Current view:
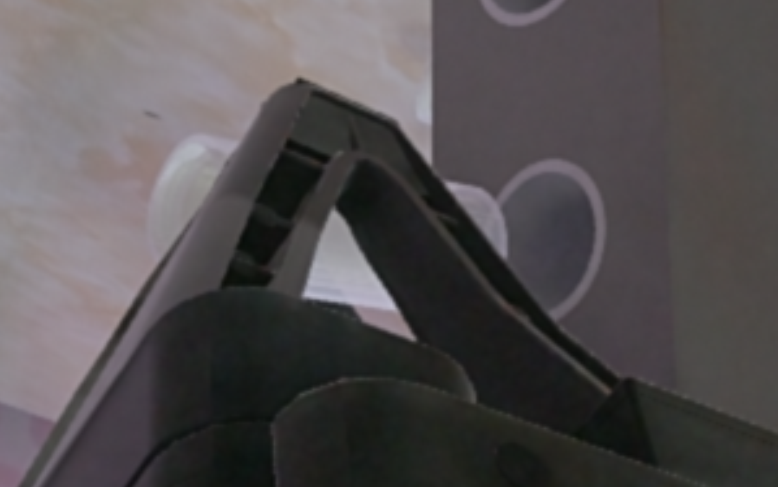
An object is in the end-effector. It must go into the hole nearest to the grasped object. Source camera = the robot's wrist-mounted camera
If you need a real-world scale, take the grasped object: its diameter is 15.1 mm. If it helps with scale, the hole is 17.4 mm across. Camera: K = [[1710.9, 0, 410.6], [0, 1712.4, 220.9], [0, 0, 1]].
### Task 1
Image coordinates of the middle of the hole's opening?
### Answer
[540, 242]

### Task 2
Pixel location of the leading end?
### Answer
[462, 252]

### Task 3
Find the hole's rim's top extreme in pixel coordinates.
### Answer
[560, 172]

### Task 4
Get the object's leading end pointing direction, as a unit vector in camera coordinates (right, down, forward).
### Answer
[0.78, 0.13, 0.62]

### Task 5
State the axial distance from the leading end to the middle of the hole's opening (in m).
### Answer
0.014 m

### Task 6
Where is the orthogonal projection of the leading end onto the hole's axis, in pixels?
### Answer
[457, 218]

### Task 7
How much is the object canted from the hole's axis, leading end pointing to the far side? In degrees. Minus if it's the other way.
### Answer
-2

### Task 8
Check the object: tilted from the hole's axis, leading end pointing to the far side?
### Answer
No

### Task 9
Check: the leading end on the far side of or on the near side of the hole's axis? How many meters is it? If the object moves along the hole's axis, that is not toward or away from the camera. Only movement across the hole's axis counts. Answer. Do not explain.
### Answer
Near side, 0.002 m

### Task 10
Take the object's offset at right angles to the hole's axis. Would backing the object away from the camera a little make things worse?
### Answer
No

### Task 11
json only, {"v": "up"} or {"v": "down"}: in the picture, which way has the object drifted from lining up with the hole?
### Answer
{"v": "down"}

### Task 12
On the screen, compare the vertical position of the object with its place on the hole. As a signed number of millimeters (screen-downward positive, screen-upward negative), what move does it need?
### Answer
-4 mm

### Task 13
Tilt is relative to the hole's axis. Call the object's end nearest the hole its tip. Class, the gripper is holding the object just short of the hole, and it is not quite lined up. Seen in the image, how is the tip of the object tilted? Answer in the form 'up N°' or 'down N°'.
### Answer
up 5°

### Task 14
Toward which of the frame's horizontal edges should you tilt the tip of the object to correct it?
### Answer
Toward the bottom edge
